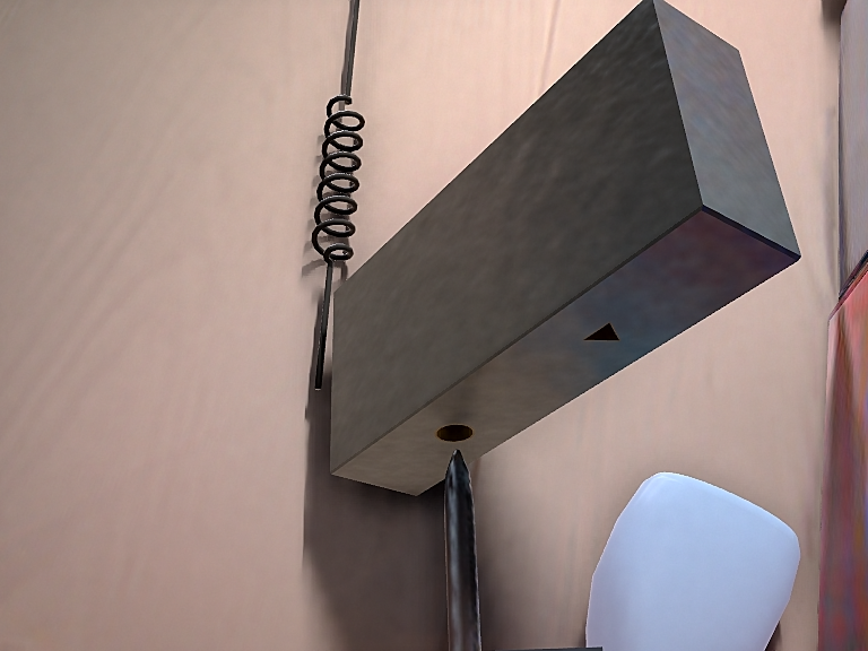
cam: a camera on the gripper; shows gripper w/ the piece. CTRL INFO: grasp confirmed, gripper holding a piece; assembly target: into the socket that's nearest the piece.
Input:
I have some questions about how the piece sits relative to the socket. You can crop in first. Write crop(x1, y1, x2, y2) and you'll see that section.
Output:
crop(380, 370, 570, 560)
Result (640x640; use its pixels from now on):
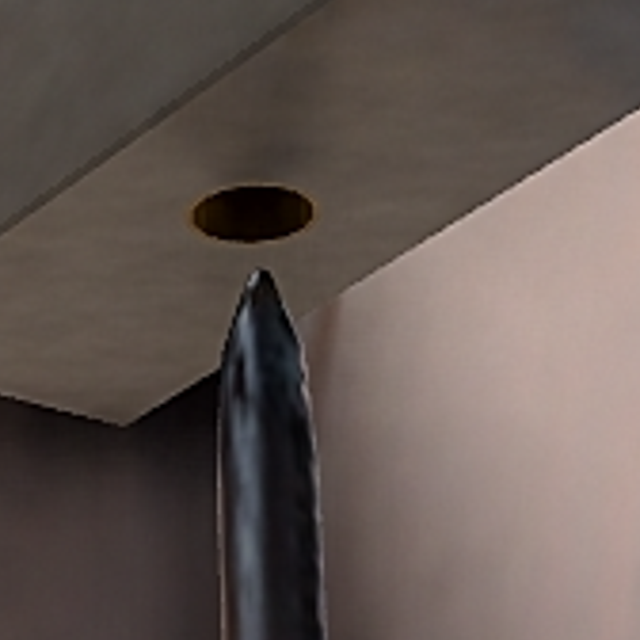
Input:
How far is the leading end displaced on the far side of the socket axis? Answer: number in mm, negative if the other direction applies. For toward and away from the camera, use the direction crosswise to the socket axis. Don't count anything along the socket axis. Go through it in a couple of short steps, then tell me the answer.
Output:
Leading end at [259, 272], socket at [252, 214]
Gap along the axis ≈ 2.3 mm
Pushed straight in, it lands at [257, 238]
Its miss has a component of 24.2 px farther from the camera
Scale that way ≈ 7.41 px/mm
Offset = 24.2 / 7.41 = 3.3 mm
So: +3.3
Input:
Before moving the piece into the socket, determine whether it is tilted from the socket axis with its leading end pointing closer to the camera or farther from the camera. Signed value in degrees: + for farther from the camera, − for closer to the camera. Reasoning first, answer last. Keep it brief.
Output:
If it were straight, the piece would be seen about 64° from end-on
It's seen about 56° from end-on
Its tail end leans 64 - 56 = 8° closer to the camera, so its leading end points farther from the camera
So: +8
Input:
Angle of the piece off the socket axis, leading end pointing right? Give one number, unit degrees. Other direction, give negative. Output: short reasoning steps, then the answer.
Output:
Leading end at [259, 272]
10 mm back along its center line: [265, 412]
If it were straight, that would be at [268, 422]
The difference has a component of 1.8 px left
At about 16.72 px/mm, that's 1.8 / 16.72 = 0.1 mm
Its tail end leans asin(0.1 / 10) = 1° that way, so its leading end points right
So: +1
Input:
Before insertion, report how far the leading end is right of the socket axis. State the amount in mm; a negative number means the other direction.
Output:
+0.2
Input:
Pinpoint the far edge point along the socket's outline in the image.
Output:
[254, 242]
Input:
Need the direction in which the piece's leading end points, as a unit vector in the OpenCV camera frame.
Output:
[-0.02, -0.75, 0.66]
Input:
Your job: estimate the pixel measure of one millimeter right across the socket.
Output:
16.3
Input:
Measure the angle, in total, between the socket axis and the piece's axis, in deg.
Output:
8°
